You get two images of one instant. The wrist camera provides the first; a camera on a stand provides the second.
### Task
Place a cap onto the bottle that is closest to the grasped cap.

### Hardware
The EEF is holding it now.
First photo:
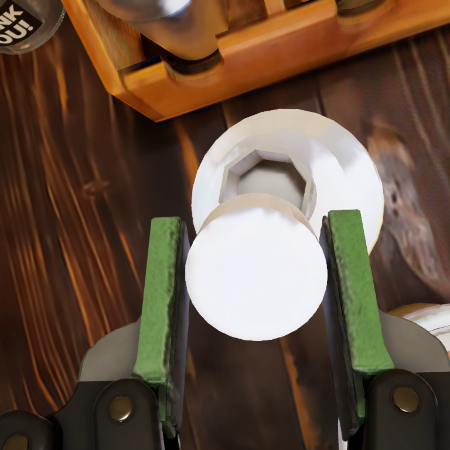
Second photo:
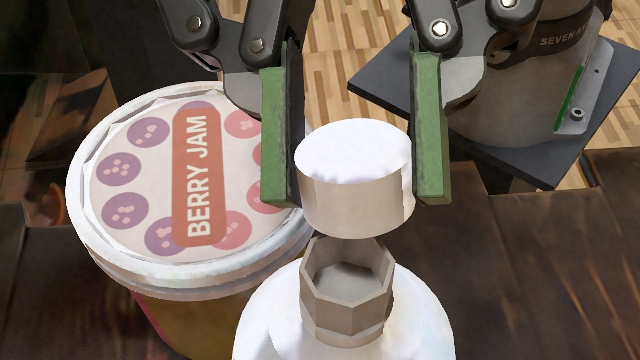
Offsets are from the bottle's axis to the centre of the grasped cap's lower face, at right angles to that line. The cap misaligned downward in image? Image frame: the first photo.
Yes
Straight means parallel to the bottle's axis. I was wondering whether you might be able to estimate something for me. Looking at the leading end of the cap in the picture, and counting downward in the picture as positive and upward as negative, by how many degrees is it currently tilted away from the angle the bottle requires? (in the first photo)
-15.4°
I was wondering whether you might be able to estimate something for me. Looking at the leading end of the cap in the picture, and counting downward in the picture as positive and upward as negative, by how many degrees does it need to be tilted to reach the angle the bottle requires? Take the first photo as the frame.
+15.4°
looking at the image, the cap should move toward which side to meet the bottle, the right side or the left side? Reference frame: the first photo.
the right side
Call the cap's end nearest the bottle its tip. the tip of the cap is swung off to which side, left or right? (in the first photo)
left
